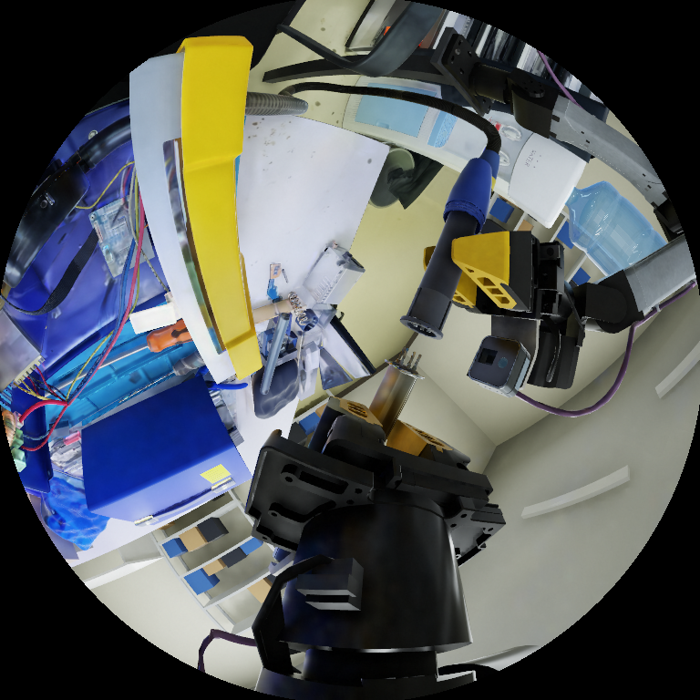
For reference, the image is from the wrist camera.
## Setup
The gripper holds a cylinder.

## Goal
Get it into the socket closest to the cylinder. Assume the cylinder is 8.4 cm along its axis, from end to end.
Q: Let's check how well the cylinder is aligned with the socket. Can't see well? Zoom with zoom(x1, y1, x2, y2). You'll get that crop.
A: zoom(330, 290, 470, 430)
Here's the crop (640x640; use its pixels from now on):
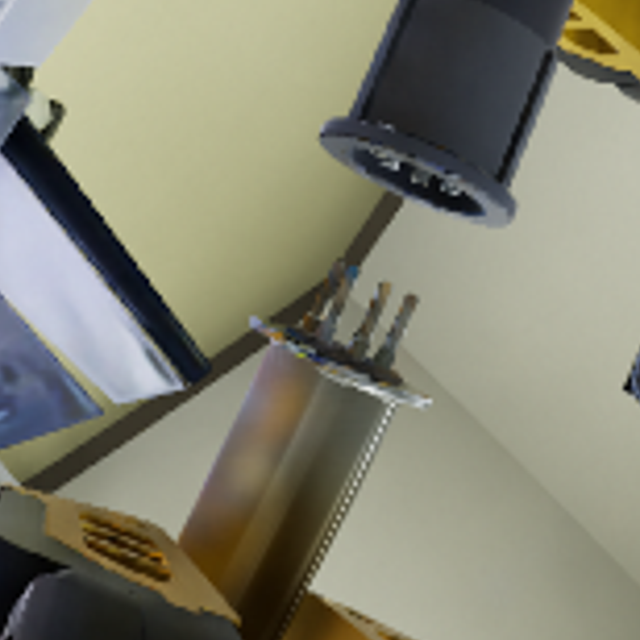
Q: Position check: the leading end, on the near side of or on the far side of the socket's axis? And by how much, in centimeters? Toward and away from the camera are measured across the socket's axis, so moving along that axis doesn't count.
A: Can't tell exactly from this view: probably between 0.50 cm to the near side and 0.80 cm to the far side. A closer look or another angle would help.
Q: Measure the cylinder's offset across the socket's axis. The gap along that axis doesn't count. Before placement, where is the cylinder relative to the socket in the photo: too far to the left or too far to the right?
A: It's too far to the right.
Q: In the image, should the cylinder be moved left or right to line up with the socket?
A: Left
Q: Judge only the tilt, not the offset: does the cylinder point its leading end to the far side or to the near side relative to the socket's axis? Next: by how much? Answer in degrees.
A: Near side, 5 deg
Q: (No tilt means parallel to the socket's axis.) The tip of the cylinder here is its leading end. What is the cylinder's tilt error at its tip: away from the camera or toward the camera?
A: The tip is off by 5° toward the camera.
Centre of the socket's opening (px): [414, 182]
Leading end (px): [379, 277]
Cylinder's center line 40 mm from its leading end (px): [261, 526]
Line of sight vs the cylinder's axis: 89 deg
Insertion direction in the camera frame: [0.43, -0.90, -0.01]
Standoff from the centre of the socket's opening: 1.38 cm
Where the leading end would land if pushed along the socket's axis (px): [418, 190]
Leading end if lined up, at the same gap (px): [374, 271]
